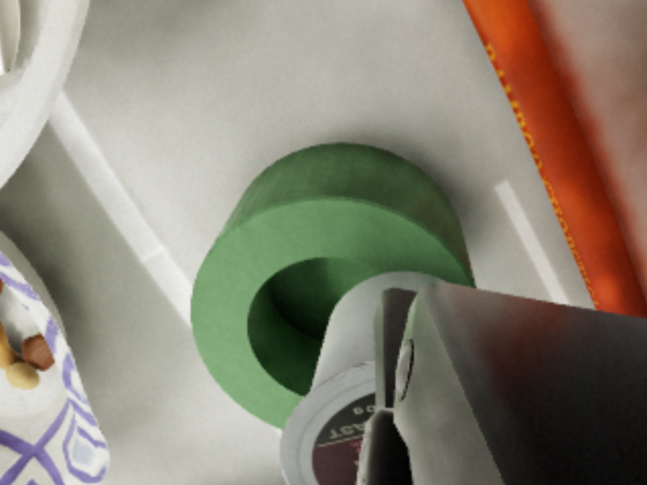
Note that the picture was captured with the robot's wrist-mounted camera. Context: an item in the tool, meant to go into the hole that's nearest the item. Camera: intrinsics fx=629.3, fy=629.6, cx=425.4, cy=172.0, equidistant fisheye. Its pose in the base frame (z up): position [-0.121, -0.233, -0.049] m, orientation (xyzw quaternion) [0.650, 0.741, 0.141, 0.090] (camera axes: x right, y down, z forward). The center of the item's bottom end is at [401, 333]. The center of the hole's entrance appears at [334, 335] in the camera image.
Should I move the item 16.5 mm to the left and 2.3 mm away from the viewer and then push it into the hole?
No. Swing the item's tail end 2.2 deg to the left, pivoting on its leading end. Then make that move, and guide it straight in.
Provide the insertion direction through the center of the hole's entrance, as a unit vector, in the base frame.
[0.00, 0.00, -1.00]
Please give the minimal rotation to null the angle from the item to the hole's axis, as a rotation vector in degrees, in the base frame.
[2, 0, 0]
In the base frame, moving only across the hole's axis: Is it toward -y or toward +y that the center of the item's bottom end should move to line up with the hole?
-y
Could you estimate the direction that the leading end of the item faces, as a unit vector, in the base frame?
[0.00, -0.04, -1.00]
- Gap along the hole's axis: 0.8 mm
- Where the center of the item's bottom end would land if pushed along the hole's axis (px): [401, 332]
